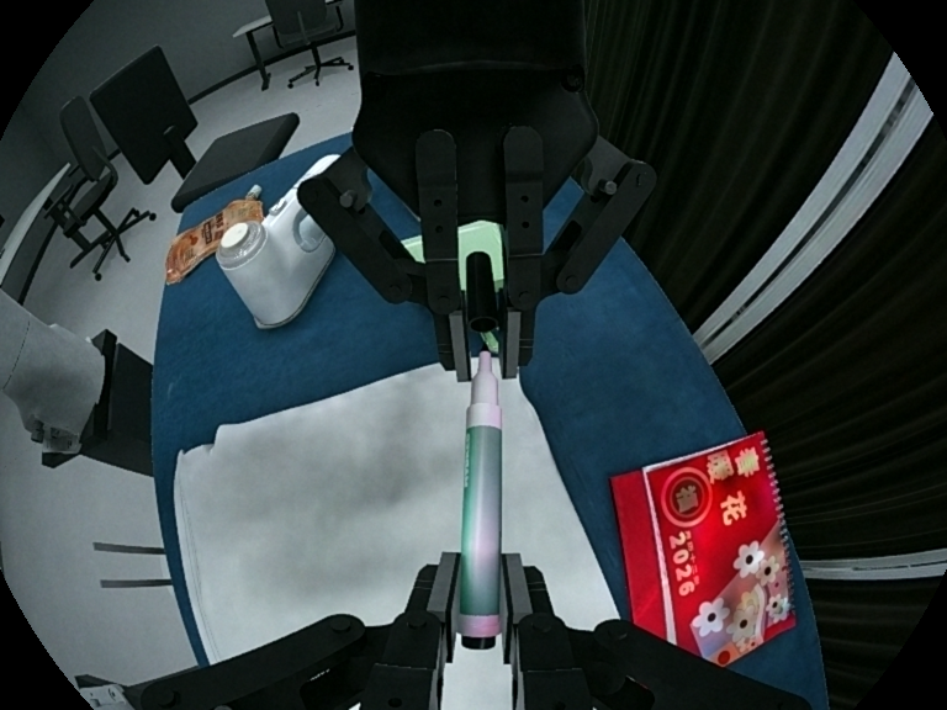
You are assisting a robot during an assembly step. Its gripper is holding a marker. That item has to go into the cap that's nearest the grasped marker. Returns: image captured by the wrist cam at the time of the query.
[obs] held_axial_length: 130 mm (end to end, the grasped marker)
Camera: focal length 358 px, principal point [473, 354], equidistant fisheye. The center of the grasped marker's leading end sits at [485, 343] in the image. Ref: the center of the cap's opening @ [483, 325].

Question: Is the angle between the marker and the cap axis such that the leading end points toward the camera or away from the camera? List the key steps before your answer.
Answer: If it were straight, the marker would be seen about 62° from end-on
It's seen about 55° from end-on
Its tail end leans 62 - 55 = 7° toward the camera, so its leading end points away from the camera
So: Away
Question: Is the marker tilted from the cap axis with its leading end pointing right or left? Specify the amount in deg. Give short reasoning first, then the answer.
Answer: Leading end at [485, 343]
50 mm back along its center line: [483, 445]
If it were straight, that would be at [492, 449]
The difference has a component of 8.6 px left
At about 2.45 px/mm, that's 8.6 / 2.45 = 3.5 mm
Its tail end leans asin(3.5 / 50) = 4° that way, so its leading end points right
So: 4° right
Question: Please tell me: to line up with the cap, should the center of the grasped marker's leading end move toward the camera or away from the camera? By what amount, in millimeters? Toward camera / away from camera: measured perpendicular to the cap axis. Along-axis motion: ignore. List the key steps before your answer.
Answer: Leading end at [485, 343], cap at [483, 325]
Gap along the axis ≈ 10.5 mm
Pushed straight in, it lands at [483, 324]
Its miss has a component of 0.3 px toward the camera
Scale that way ≈ 1.08 px/mm
Offset = 0.3 / 1.08 = 0.3 mm
So: 0.3 mm away
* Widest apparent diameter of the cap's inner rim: 26 px
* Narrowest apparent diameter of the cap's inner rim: 13 px
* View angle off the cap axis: 59°
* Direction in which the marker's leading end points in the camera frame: [0.03, -0.84, 0.55]
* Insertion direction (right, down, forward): [-0.05, -0.89, 0.45]
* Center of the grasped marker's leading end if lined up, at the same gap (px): [484, 344]
